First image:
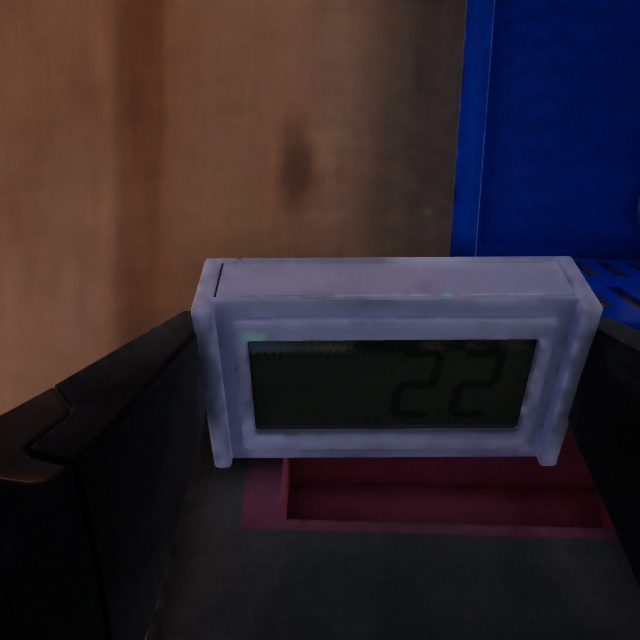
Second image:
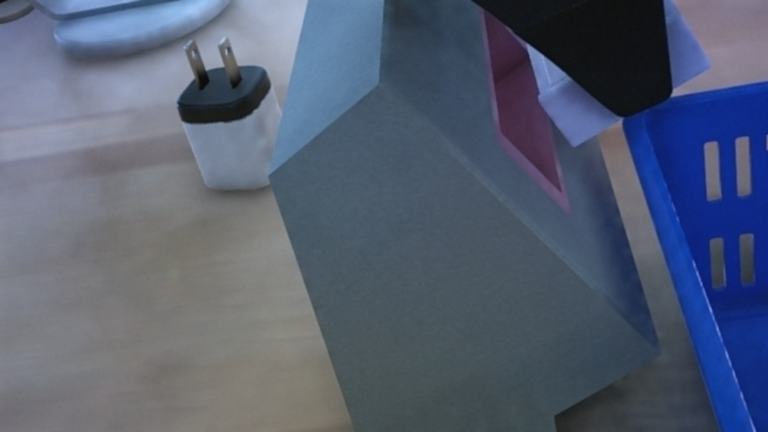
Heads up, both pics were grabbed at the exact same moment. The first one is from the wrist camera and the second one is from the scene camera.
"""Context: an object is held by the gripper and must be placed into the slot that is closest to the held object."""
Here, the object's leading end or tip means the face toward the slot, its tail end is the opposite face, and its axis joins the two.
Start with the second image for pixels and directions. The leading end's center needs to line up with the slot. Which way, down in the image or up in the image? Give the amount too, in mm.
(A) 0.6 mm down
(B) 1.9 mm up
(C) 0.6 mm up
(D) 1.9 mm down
D
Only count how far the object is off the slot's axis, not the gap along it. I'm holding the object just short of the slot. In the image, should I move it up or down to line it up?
down
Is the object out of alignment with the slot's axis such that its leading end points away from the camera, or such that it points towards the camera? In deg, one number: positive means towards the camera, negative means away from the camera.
+3.7
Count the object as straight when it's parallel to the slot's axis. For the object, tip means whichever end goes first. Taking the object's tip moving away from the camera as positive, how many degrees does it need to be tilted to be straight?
3.7°
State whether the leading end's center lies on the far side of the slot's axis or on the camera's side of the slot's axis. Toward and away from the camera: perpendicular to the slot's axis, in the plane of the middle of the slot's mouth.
far side
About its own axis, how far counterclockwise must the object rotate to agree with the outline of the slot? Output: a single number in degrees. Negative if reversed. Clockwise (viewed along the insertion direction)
-1.5
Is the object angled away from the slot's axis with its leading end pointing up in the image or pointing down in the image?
up
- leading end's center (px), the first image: (381, 437)
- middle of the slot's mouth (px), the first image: (460, 473)
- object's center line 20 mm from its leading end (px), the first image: (387, 349)
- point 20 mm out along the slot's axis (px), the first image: (479, 399)
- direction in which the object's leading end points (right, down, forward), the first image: [0.01, 0.81, 0.58]
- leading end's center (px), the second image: (538, 63)
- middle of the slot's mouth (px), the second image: (518, 88)
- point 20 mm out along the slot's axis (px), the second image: (590, 33)
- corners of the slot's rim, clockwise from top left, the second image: (482, 1), (531, 55), (562, 194), (500, 132)
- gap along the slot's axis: 4.0 mm
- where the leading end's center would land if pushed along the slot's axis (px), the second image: (524, 73)
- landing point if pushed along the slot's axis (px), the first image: (380, 450)
